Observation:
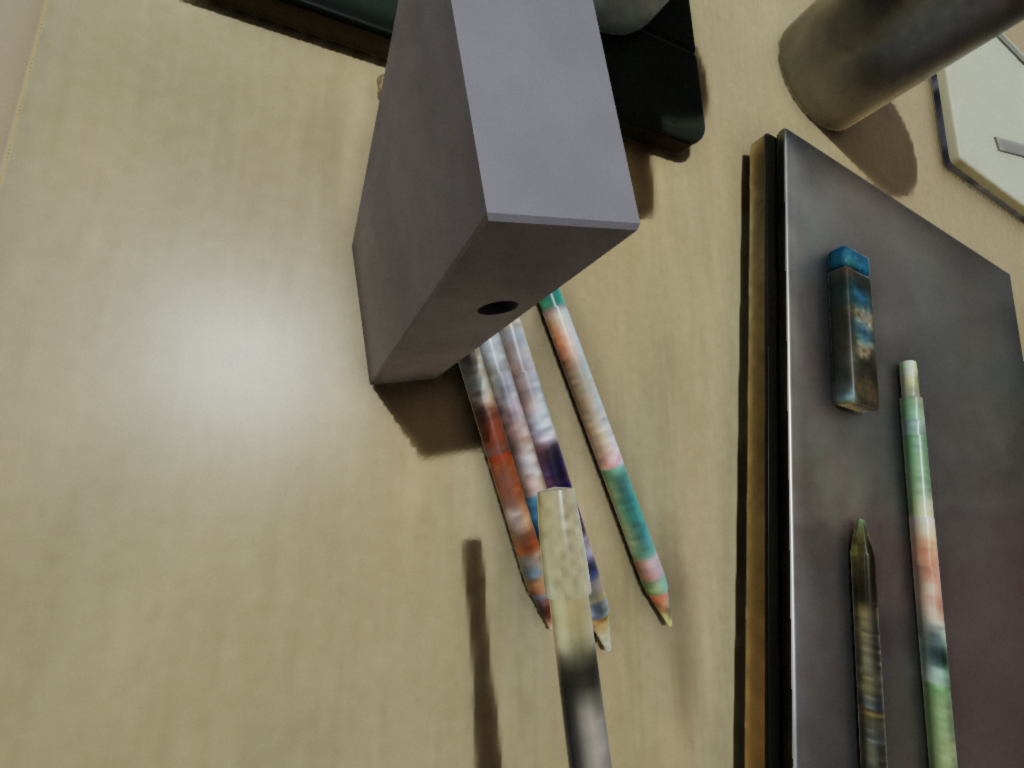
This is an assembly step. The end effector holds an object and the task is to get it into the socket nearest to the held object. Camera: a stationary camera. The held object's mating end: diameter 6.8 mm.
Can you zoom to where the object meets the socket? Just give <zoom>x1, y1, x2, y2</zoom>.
<zoom>230, 110, 830, 710</zoom>
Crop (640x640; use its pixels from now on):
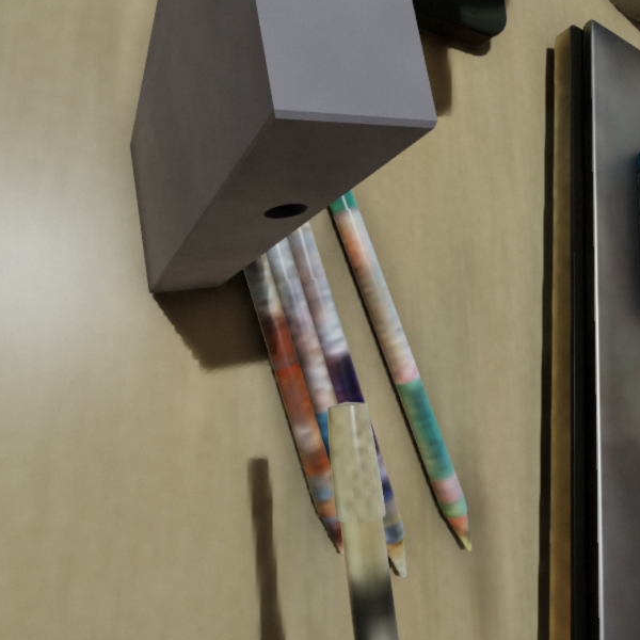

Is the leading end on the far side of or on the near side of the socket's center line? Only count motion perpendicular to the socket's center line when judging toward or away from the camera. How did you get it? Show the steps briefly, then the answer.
Leading end at (346, 401), socket at (285, 211)
Gap along the axis ≈ 31.0 mm
Pushed straight in, it lands at (310, 195)
Its miss has a component of 11.9 px to the near side
Scale that way ≈ 1.91 px/mm
Offset = 11.9 / 1.91 = 6.2 mm
So: near side

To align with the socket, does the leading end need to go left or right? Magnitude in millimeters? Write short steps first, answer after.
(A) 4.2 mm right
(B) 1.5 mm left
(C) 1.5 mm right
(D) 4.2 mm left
Leading end at (346, 401), socket at (285, 211)
Gap along the axis ≈ 31.0 mm
Pushed straight in, it lands at (310, 195)
Its miss has a component of 26.8 px right
Scale that way ≈ 6.34 px/mm
Offset = 26.8 / 6.34 = 4.2 mm
So: D

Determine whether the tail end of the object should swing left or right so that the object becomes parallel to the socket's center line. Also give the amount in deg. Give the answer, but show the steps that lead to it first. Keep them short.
Leading end at (346, 401)
20 mm back along its center line: (365, 553)
If it were straight, that would be at (371, 547)
The difference has a component of 7.5 px left
At about 7.33 px/mm, that's 7.5 / 7.33 = 1.0 mm
Its tail end leans asin(1.0 / 20) = 3° that way, so its leading end points right
So: 3 degrees right

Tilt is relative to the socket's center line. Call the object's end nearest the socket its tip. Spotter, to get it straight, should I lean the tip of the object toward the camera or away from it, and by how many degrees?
Toward the camera, 5°

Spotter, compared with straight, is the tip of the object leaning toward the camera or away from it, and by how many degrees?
Away from the camera, 5°
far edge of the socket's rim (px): (287, 217)
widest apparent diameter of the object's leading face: 40 px
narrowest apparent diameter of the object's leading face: 1 px
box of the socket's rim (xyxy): [263, 203, 307, 218]
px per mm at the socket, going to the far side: 1.8
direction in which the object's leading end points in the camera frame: [-0.11, -0.97, 0.21]
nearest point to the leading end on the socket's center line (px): (317, 401)
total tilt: 6 degrees
